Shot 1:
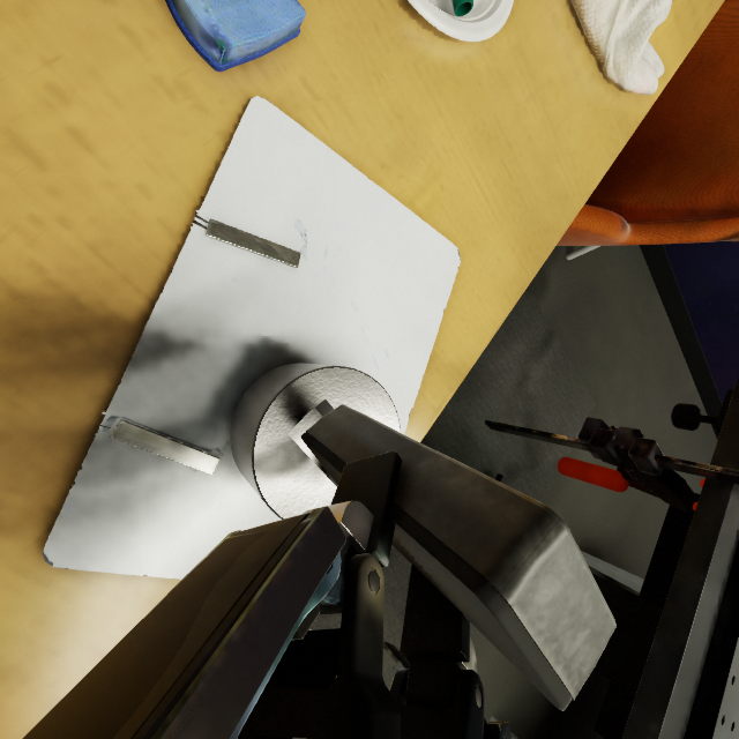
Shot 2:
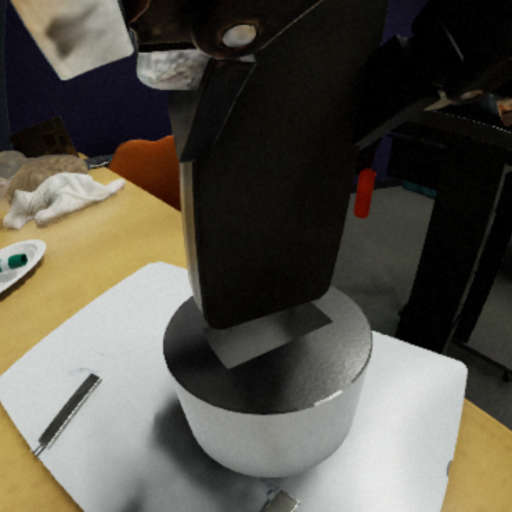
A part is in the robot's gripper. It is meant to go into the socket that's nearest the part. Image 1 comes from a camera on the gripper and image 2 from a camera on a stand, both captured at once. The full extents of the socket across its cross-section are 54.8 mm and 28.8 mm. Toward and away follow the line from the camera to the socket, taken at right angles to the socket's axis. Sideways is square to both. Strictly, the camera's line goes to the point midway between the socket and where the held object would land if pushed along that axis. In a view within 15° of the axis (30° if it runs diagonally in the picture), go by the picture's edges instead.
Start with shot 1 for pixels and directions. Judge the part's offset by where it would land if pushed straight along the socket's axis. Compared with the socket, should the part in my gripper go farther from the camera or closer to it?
It should go farther from the camera.
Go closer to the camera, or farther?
Farther.
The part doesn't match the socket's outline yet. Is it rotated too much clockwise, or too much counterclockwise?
It's rotated too much clockwise.
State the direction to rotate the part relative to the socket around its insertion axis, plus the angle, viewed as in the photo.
counterclockwise, 4°
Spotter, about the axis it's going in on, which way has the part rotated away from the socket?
Clockwise
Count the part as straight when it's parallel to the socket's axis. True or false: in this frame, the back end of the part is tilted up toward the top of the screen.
False
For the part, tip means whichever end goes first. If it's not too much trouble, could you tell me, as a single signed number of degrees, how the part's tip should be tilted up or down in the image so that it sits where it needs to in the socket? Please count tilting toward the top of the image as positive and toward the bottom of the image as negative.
-5°
